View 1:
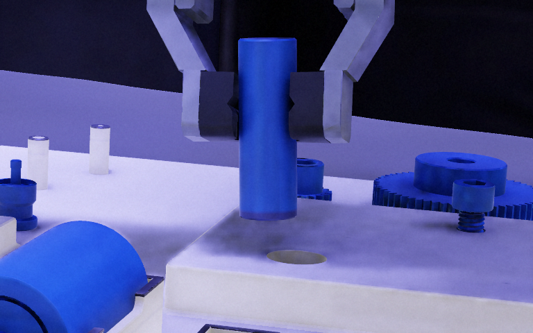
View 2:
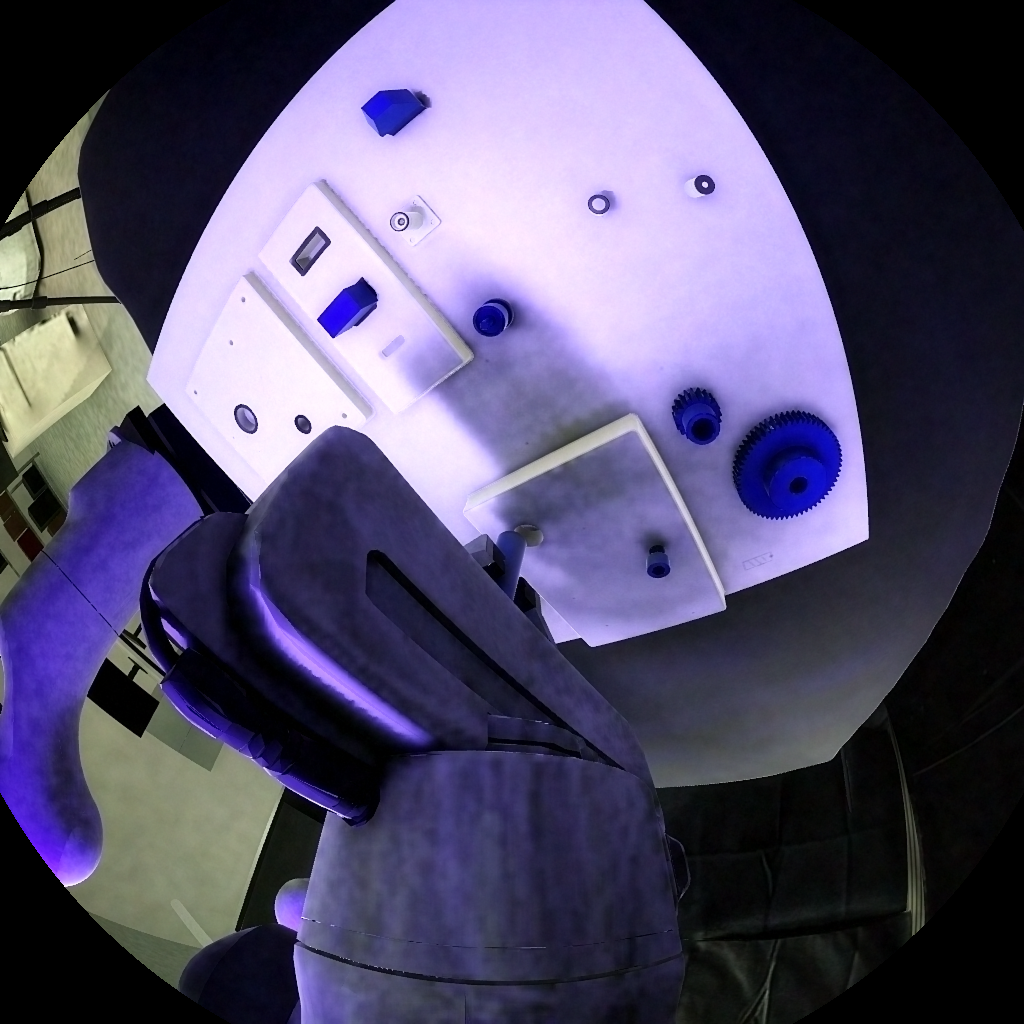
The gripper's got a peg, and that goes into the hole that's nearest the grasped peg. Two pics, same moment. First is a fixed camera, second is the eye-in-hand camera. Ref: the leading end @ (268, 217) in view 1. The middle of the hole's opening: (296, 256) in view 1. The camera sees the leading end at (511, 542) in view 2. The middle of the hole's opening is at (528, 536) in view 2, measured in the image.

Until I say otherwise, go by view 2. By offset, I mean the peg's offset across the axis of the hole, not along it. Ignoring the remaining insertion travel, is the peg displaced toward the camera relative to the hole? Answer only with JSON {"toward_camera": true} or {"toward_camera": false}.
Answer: {"toward_camera": true}
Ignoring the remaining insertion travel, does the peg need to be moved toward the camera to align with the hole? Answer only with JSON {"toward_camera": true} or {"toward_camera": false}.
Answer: {"toward_camera": false}
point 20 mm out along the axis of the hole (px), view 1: (300, 187)
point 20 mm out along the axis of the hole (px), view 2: (522, 562)
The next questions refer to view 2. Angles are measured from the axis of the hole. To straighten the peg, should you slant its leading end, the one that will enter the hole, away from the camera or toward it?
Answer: toward
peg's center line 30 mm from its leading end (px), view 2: (500, 581)
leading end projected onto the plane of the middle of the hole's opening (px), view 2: (515, 528)
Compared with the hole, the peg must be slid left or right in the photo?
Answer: Right
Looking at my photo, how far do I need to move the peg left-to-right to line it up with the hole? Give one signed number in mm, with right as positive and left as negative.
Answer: +7.9 mm
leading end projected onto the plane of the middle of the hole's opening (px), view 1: (266, 256)
